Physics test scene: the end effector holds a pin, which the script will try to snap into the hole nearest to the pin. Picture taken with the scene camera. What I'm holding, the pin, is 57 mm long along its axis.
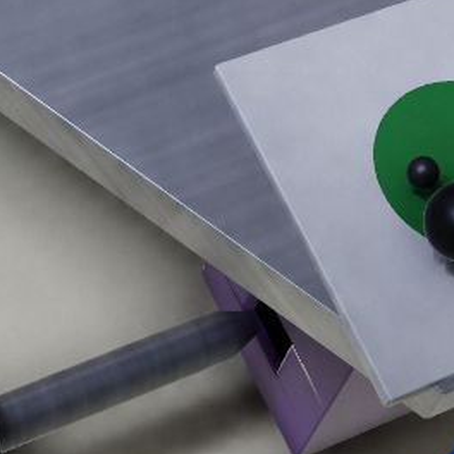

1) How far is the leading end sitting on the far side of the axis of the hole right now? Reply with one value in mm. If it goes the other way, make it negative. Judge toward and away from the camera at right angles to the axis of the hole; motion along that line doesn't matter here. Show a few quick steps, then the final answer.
Leading end at (257, 320), hole at (269, 325)
Gap along the axis ≈ 1.6 mm
Pushed straight in, it lands at (272, 315)
Its miss has a component of 6.6 px closer to the camera
Scale that way ≈ 3.65 px/mm
Offset = 6.6 / 3.65 = 1.8 mm
So: -1.8

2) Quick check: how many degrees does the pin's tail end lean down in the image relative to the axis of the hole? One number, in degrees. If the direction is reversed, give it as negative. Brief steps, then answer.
Leading end at (257, 320)
20 mm back along its center line: (69, 396)
If it were straight, that would be at (68, 393)
The difference has a component of 2.9 px down in the image
At about 10.87 px/mm, that's 2.9 / 10.87 = 0.3 mm
Its tail end leans asin(0.3 / 20) = 1° that way, so its leading end points up in the image
So: 1

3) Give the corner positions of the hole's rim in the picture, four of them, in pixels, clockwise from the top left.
(261, 284), (289, 339), (276, 366), (249, 312)

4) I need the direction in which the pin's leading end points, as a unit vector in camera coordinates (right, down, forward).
[0.85, -0.29, 0.44]

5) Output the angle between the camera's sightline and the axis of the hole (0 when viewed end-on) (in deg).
69

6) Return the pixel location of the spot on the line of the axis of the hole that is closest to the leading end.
(255, 331)

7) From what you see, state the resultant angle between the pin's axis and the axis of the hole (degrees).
1
